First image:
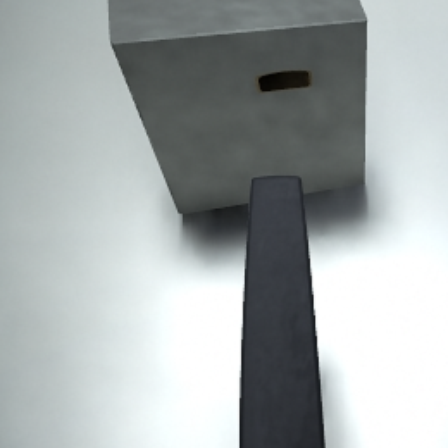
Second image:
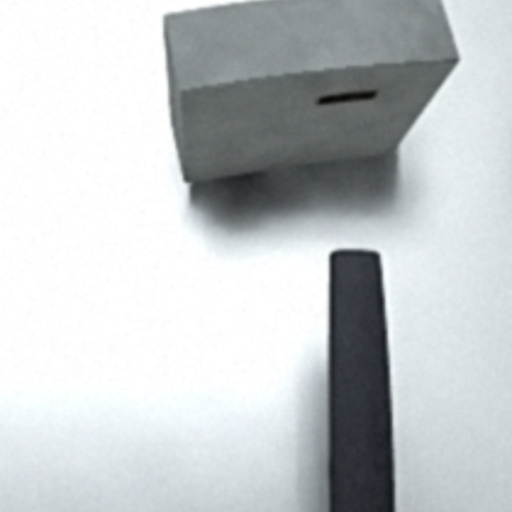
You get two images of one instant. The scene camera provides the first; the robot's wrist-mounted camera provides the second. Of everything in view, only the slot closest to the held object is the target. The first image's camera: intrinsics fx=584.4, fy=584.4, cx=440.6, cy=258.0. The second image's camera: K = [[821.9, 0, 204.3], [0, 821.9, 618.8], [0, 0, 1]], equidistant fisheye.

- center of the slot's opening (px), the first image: (284, 80)
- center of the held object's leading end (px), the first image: (276, 177)
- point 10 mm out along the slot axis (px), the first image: (292, 109)
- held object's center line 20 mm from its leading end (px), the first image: (278, 264)
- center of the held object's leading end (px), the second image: (354, 249)
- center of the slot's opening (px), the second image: (347, 97)
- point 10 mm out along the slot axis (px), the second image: (359, 141)
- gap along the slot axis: 32.8 mm
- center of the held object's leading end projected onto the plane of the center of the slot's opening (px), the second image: (315, 94)
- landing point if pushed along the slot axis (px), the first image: (251, 71)

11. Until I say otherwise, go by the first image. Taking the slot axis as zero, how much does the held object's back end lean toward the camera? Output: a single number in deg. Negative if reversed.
-3

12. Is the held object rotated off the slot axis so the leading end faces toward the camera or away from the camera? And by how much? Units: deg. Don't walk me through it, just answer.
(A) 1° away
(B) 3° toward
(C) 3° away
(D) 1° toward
B

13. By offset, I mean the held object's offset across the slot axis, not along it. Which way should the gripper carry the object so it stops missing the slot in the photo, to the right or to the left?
It should carry it to the right.

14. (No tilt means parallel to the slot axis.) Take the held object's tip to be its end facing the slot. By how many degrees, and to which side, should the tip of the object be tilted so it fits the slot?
9° to the left

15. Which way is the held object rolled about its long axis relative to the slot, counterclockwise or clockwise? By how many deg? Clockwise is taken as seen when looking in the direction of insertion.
1° clockwise

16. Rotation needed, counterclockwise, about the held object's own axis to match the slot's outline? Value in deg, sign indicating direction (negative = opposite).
1

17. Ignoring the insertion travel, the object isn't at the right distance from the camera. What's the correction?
Move it farther from the camera.

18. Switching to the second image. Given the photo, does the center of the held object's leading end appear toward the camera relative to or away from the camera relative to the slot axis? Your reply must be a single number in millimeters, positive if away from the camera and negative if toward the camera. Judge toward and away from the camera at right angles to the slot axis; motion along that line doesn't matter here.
-5.2

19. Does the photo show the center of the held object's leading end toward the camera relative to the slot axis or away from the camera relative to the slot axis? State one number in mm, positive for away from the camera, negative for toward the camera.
-5.2
